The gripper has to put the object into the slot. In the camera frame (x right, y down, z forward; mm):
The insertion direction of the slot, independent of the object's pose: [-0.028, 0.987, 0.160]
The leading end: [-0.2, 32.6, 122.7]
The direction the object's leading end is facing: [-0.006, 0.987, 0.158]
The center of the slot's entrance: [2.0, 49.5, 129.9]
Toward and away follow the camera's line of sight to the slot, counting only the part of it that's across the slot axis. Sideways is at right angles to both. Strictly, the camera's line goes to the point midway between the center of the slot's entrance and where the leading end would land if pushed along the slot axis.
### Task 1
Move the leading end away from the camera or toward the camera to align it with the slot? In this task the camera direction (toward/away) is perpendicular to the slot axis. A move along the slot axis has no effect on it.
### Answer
away
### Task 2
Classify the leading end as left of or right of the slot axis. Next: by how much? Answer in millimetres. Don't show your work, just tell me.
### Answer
left, 2.6 mm
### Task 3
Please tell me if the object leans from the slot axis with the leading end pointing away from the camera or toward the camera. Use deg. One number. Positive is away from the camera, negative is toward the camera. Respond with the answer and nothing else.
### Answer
0
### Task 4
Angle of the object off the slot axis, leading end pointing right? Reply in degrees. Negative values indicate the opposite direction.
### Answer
+1
